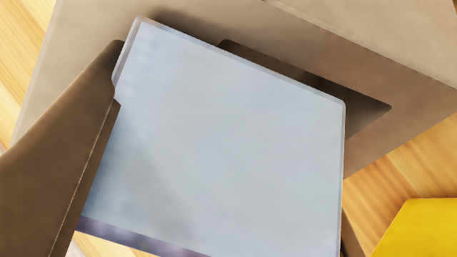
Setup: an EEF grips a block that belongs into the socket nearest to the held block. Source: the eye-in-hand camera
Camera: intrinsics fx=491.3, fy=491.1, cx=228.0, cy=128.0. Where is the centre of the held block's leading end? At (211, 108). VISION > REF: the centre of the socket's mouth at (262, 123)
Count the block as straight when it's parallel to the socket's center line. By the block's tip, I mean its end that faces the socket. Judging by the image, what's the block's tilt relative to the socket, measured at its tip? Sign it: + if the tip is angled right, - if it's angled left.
8°
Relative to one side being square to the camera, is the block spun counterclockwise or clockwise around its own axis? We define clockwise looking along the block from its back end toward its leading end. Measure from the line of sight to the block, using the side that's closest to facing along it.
Clockwise
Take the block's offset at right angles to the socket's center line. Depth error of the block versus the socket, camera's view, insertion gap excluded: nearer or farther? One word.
nearer
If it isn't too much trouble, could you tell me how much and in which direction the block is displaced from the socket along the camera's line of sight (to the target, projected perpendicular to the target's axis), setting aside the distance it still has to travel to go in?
8 mm toward the camera
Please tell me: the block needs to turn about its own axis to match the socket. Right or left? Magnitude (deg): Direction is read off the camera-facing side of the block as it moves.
Right, 6°
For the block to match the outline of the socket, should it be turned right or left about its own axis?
Right
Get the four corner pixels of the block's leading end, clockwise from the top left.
(139, 7), (348, 96), (259, 176), (100, 118)
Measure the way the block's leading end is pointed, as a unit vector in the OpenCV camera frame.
[0.18, -0.82, 0.55]
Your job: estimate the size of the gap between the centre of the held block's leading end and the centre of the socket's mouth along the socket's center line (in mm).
3 mm
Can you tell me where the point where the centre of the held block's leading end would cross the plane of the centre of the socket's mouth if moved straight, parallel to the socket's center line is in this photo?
(212, 92)
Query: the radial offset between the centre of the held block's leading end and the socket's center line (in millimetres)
12 mm
